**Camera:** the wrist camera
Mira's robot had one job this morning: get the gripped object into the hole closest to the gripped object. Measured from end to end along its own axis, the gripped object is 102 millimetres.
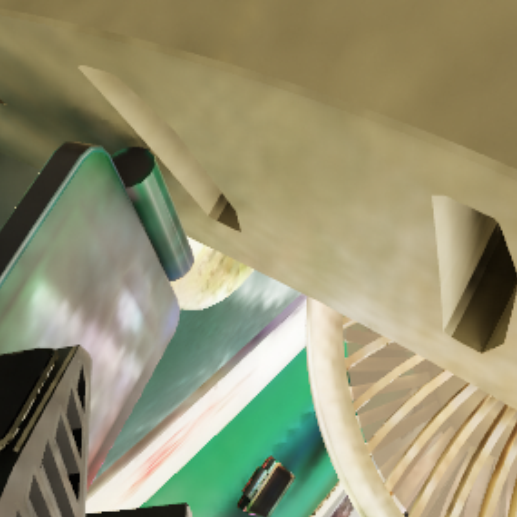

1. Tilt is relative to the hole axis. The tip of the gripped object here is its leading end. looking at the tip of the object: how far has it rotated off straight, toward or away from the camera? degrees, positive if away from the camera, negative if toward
+18°
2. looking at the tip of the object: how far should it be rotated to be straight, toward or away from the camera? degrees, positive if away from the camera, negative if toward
-18°
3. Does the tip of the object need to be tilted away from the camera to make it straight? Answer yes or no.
no
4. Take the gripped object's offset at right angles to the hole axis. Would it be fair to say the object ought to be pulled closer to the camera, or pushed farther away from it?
pulled
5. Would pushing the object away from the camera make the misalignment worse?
Yes
